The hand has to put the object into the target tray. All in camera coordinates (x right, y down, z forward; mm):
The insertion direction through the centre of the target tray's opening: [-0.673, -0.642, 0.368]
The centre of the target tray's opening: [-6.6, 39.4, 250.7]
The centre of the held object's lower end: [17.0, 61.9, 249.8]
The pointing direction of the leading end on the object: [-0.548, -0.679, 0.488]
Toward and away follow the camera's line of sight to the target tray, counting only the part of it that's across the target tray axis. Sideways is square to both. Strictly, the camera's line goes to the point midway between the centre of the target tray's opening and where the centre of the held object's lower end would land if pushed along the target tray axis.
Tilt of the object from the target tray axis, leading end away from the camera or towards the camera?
away

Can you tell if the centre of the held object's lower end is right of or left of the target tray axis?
right

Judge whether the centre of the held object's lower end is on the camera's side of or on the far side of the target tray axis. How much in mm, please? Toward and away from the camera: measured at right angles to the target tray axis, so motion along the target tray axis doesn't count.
far side, 11.0 mm

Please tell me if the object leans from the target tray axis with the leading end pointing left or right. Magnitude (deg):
right, 7°
